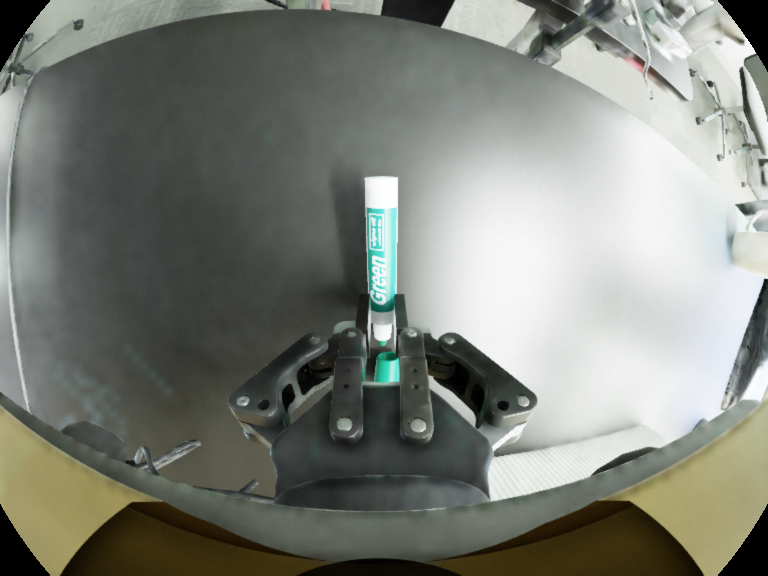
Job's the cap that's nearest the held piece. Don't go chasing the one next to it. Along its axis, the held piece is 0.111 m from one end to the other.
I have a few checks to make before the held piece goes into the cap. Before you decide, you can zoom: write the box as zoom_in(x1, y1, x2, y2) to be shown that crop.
zoom_in(330, 280, 430, 380)
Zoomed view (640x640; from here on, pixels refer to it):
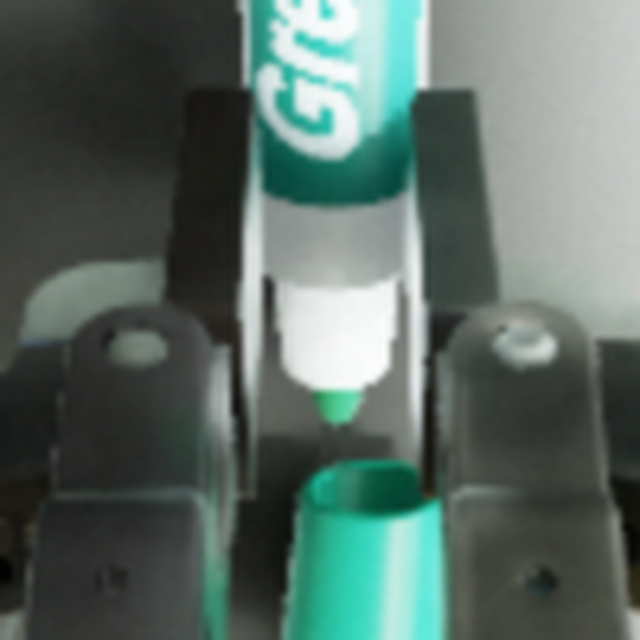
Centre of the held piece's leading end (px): [336, 416]
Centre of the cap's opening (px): [373, 489]
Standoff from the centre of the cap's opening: 10.4 mm
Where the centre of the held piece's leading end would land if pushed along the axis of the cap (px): [336, 502]

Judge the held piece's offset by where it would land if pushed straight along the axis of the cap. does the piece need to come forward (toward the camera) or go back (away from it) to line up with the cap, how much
back, 3.5 mm

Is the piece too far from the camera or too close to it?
Too close to the camera, by 3.5 mm.

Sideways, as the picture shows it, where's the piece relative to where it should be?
Too far left

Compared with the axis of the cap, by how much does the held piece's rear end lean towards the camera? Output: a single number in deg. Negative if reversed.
12

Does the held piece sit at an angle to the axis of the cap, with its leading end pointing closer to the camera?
No
